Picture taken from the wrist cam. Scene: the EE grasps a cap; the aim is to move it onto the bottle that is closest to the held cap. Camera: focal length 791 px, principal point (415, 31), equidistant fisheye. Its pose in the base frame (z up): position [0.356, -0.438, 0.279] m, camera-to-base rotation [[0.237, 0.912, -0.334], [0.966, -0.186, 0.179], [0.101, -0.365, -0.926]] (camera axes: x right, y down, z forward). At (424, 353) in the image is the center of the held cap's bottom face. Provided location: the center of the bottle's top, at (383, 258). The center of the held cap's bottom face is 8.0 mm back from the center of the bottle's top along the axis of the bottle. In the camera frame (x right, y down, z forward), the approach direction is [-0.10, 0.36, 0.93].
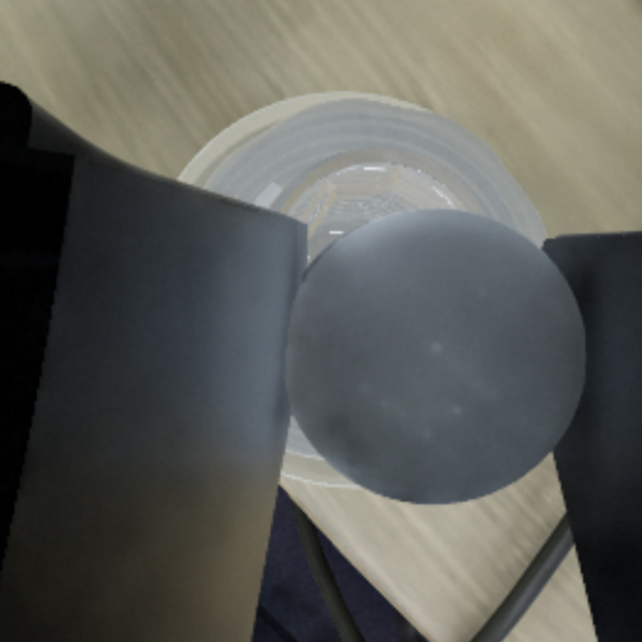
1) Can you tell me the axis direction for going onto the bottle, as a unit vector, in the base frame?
[0.00, 0.00, -1.00]

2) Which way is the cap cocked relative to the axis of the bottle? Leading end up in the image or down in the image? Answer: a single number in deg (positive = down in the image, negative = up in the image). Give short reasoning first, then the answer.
Leading end at (424, 353)
10 mm back along its center line: (436, 357)
If it were straight, that would be at (437, 356)
The difference has a component of 0.6 px down in the image
At about 11.23 px/mm, that's 0.6 / 11.23 = 0.1 mm
Its tail end leans asin(0.1 / 10) = 1° that way, so its leading end points up in the image
Answer: -1

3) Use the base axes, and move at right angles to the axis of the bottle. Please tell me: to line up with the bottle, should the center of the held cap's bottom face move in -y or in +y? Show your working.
Move right ≈ -3.6 mm, along [0.24, 0.97, 0.00]
Move down in the image ≈ -10.3 mm, along [0.97, -0.24, 0.00]
y: -3.6 × 0.97 + -10.3 × -0.24 = -1.0 mm
Answer: -y

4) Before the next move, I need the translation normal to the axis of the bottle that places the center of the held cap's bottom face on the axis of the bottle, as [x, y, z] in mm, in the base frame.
[-10.9, -1.1, 0.0]

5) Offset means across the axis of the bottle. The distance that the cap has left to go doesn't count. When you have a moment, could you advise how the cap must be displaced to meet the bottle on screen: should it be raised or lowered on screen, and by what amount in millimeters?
Raised, 10.3 mm

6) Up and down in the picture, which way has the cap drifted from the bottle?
Down

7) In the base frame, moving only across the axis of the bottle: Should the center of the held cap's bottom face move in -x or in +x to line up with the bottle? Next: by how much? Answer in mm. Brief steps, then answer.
Move right ≈ -3.6 mm, along [0.24, 0.97, 0.00]
Move down in the image ≈ -10.3 mm, along [0.97, -0.24, 0.00]
x: -3.6 × 0.24 + -10.3 × 0.97 = -10.9 mm
Answer: 10.9 mm -x
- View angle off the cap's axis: 6 degrees
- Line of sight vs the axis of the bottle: 6 degrees
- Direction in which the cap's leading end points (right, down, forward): [-0.09, 0.36, 0.93]
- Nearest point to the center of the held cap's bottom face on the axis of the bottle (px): (388, 251)
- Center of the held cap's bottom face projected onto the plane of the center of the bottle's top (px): (416, 350)
